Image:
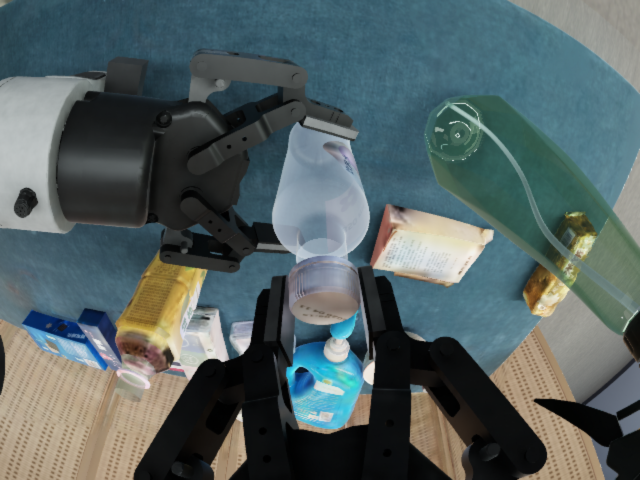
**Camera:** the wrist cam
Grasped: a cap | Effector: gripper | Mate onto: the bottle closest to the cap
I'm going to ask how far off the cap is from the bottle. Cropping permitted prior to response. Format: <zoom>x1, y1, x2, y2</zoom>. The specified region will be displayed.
<zoom>270, 210, 390, 330</zoom>
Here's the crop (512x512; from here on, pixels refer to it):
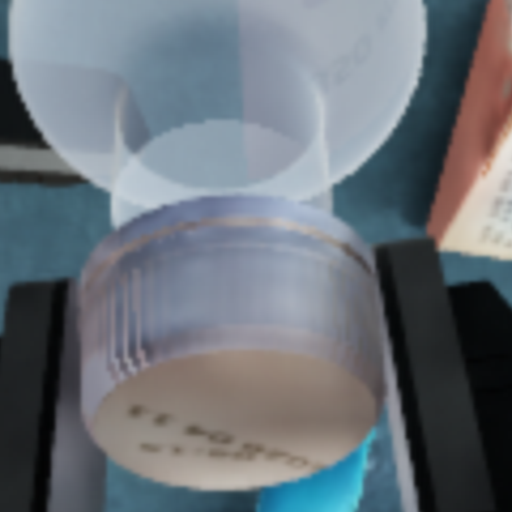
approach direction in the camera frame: [-0.02, -0.59, 0.81]
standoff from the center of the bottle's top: 7.7 mm
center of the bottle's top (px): (221, 210)
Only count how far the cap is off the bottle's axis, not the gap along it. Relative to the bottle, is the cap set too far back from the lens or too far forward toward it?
Too far back from the lens, 4.9 mm.
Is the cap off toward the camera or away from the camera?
away from the camera
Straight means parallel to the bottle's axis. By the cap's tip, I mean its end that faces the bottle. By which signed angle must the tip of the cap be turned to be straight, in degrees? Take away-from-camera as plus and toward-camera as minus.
+11°
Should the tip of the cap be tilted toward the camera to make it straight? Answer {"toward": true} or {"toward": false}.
{"toward": false}
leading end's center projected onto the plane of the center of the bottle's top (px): (226, 242)
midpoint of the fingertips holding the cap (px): (234, 357)
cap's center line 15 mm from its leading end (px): (235, 404)
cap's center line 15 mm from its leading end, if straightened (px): (231, 387)
